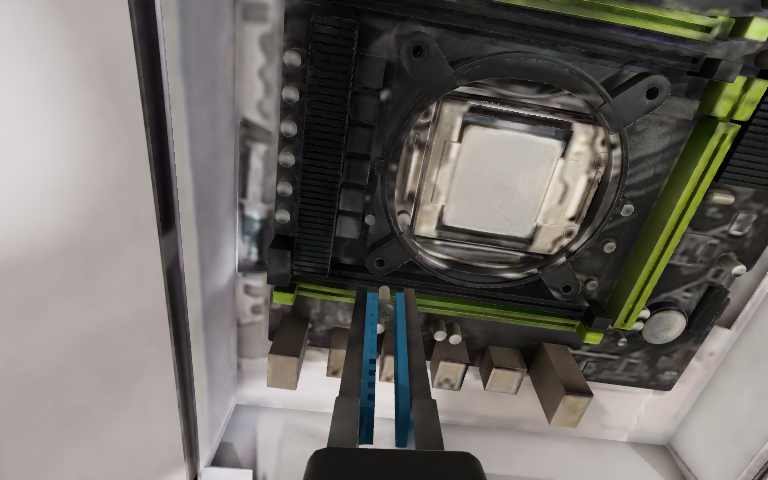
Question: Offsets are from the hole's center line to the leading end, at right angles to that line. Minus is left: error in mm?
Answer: 1.8 mm
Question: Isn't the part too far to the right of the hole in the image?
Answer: Yes
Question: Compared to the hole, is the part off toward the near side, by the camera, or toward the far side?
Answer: Toward the far side, 5.7 mm.
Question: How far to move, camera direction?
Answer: 5.7 mm toward the camera.
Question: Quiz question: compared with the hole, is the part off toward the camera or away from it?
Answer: Away from it
